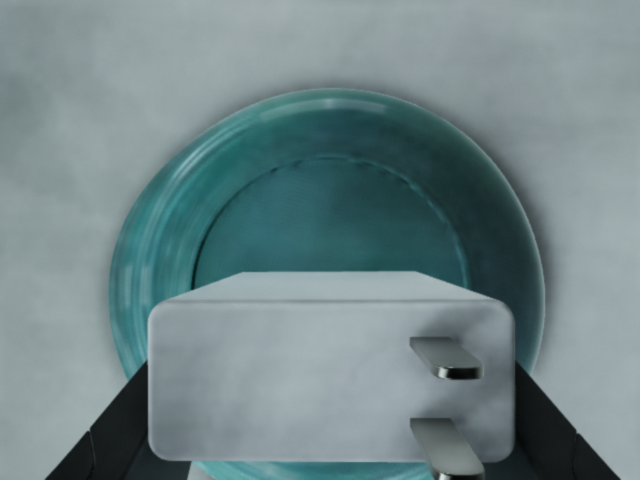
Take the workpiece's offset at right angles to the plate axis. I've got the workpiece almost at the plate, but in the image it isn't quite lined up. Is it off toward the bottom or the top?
bottom
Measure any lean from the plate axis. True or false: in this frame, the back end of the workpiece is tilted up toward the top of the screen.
False
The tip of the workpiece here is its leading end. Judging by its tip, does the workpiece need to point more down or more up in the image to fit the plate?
down
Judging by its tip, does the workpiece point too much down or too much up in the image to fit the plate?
up
